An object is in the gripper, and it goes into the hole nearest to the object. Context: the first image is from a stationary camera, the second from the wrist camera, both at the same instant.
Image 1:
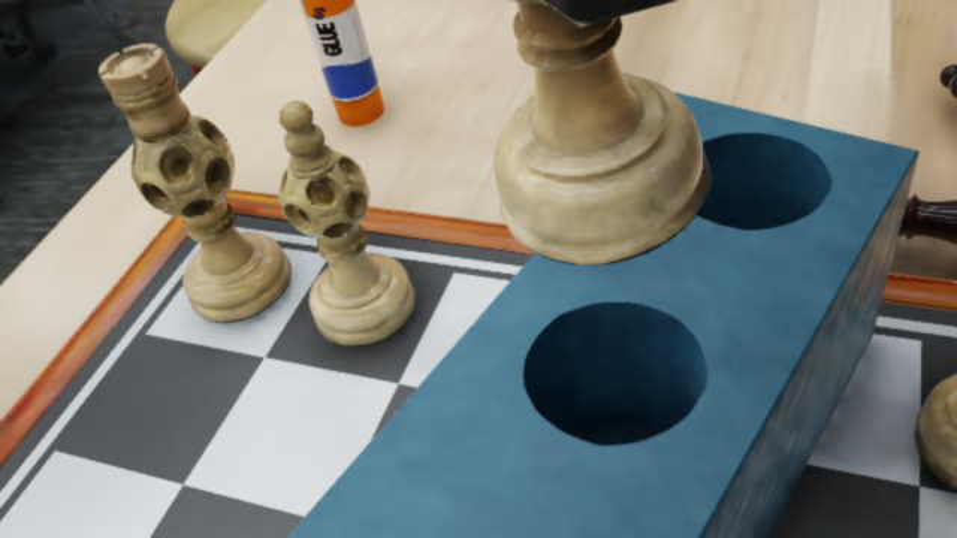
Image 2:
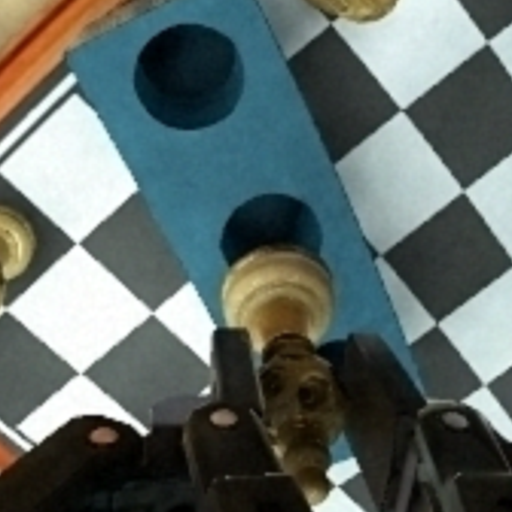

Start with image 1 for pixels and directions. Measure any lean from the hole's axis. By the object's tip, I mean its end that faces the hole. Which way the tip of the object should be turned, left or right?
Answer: It should be turned to the left.

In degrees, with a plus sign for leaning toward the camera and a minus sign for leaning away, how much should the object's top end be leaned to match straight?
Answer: -4°

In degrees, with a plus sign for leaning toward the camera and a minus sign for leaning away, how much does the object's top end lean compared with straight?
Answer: +4°

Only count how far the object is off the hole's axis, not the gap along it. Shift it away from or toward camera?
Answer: Toward
